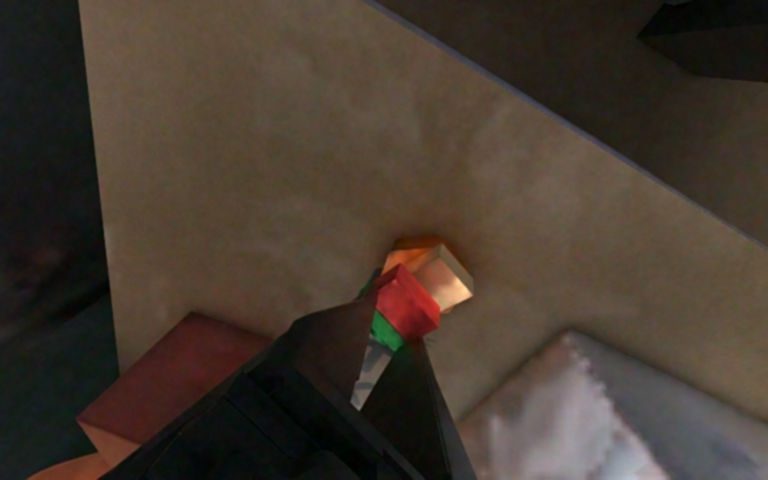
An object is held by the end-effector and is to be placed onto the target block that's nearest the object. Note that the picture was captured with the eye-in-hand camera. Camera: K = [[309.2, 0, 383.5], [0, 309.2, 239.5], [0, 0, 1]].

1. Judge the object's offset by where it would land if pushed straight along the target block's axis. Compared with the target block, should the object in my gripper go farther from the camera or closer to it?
It should go farther from the camera.

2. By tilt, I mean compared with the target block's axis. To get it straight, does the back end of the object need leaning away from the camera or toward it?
Away from the camera

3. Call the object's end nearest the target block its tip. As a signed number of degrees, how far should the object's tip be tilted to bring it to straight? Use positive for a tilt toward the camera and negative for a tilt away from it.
+6.4°

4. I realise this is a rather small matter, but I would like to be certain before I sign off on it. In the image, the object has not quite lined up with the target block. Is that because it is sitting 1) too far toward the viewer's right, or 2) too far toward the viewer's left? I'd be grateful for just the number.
2
